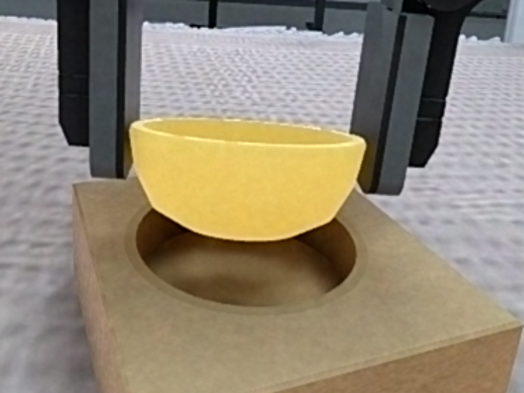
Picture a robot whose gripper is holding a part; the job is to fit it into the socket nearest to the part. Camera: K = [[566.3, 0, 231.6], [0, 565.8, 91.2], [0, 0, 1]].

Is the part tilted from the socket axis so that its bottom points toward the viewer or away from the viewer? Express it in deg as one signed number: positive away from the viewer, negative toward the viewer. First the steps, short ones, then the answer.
Bottom at (240, 222)
10 mm back along its center line: (243, 175)
If it were straight, that would be at (243, 179)
The difference has a component of 5.4 px away from the viewer
At about 2.07 px/mm, that's 5.4 / 2.07 = 2.6 mm
Its tail end leans asin(2.6 / 10) = 15° that way, so its bottom points toward the viewer
Answer: -15
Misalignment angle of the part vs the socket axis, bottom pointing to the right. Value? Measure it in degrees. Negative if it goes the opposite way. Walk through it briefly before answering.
Bottom at (240, 222)
10 mm back along its center line: (243, 175)
If it were straight, that would be at (243, 179)
The difference has a component of 0.5 px to the left
At about 4.75 px/mm, that's 0.5 / 4.75 = 0.1 mm
Its tail end leans asin(0.1 / 10) = 1° that way, so its bottom points to the right
Answer: 1
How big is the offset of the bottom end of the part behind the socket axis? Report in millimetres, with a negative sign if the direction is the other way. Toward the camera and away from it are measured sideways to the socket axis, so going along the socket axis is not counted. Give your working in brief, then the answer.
Bottom at (240, 222), socket at (245, 235)
Gap along the axis ≈ 4.1 mm
Pushed straight in, it lands at (239, 239)
Its miss has a component of 4.4 px toward the viewer
Scale that way ≈ 2.47 px/mm
Offset = 4.4 / 2.47 = 1.8 mm
Answer: -1.8
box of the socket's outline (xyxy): [135, 185, 355, 306]
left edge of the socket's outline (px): (137, 225)
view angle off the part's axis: 75°
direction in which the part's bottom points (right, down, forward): [-0.07, 1.00, 0.04]
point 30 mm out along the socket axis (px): (256, 105)
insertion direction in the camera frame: [-0.07, 0.95, 0.29]
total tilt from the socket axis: 15°
